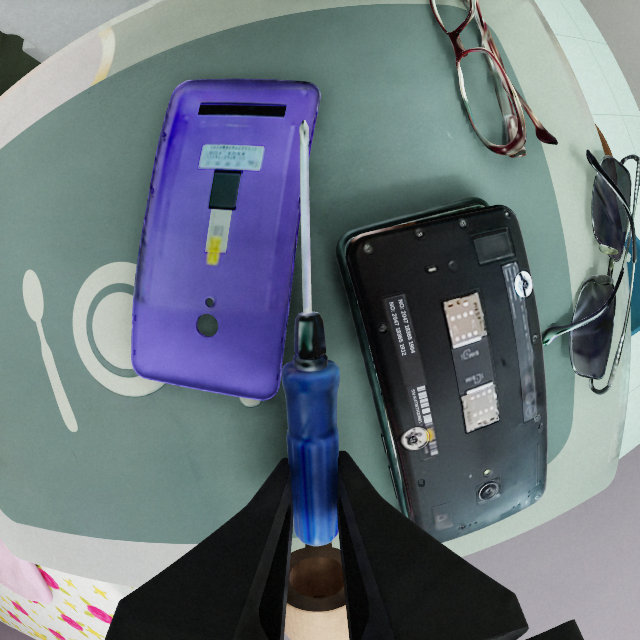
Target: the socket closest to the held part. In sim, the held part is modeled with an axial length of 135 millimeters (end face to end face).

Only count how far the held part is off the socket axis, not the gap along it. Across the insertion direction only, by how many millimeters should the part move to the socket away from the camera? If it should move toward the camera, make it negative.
-12.4 mm
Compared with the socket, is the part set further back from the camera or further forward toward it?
Further back
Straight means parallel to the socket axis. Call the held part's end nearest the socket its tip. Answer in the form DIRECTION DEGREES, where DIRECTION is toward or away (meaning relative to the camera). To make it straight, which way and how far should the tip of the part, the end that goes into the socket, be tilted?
toward 4.5
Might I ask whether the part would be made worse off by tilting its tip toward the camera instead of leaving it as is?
No
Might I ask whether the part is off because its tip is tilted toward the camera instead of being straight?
No
